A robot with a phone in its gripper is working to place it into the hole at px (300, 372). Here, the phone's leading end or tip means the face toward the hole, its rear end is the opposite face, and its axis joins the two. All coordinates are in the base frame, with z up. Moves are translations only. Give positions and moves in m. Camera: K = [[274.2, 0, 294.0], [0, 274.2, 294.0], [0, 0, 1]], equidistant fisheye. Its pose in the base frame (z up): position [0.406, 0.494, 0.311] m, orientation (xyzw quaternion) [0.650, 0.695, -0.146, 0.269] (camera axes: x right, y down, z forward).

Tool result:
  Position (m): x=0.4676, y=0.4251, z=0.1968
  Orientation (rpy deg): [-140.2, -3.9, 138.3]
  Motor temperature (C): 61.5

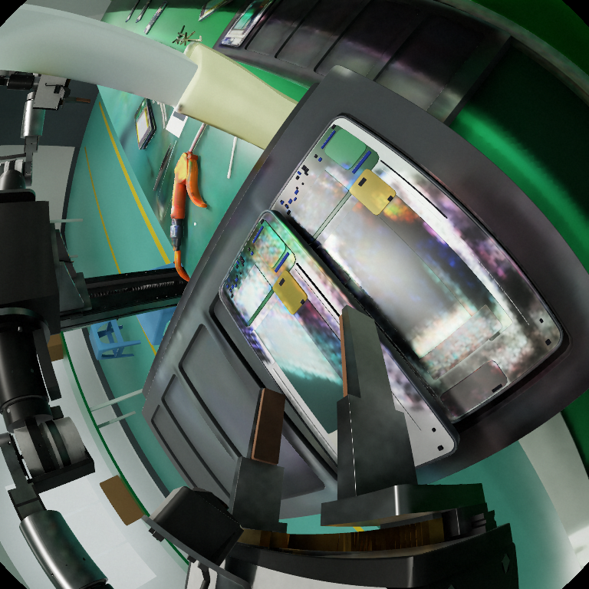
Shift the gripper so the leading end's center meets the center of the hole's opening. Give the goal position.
x=0.4882, y=0.4051, z=0.1875
